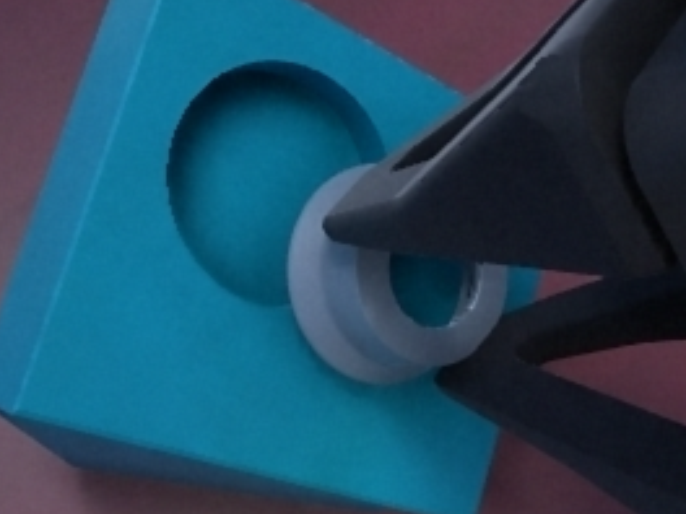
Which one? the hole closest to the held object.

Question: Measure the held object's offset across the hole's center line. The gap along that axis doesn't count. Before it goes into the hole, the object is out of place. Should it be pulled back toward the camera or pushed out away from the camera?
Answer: Pulled back
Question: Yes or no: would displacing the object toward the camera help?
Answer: Yes
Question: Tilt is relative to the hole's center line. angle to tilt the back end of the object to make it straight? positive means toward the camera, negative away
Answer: +2.4°
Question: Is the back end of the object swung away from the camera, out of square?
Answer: Yes
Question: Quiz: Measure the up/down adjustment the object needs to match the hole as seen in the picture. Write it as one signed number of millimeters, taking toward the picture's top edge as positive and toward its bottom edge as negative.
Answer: +16.2 mm
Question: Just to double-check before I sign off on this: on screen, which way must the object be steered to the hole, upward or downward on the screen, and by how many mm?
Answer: Upward, 16.2 mm
